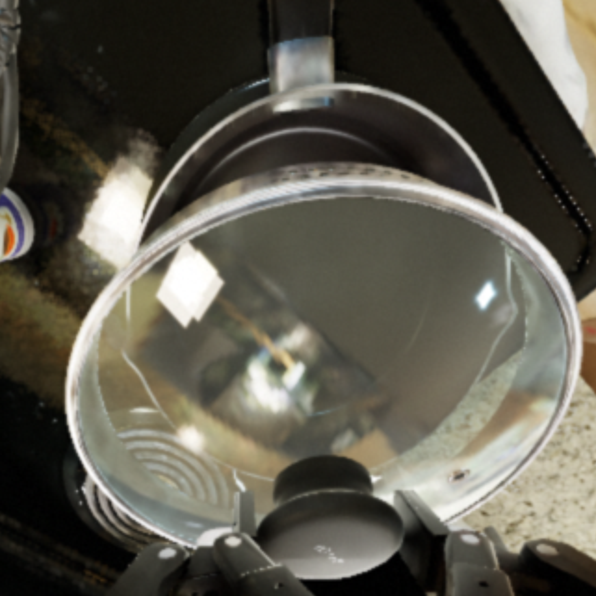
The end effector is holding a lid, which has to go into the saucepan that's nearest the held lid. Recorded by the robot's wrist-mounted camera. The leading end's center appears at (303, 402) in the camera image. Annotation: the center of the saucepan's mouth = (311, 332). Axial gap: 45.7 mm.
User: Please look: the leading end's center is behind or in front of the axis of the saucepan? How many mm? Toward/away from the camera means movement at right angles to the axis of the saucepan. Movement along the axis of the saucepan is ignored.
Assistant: 17 mm behind
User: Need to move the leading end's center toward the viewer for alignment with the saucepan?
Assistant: yes
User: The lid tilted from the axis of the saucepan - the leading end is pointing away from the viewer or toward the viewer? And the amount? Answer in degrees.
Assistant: 14 degrees toward
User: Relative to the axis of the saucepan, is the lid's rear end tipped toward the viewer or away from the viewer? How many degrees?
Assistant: 14 degrees away
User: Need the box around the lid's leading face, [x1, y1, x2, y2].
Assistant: [94, 161, 527, 515]
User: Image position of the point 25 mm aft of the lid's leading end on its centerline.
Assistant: (309, 438)
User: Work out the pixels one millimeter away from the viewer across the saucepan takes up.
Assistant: 1.8
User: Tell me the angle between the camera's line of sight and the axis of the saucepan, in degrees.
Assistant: 19
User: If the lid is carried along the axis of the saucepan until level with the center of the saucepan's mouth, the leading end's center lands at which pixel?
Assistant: (296, 366)
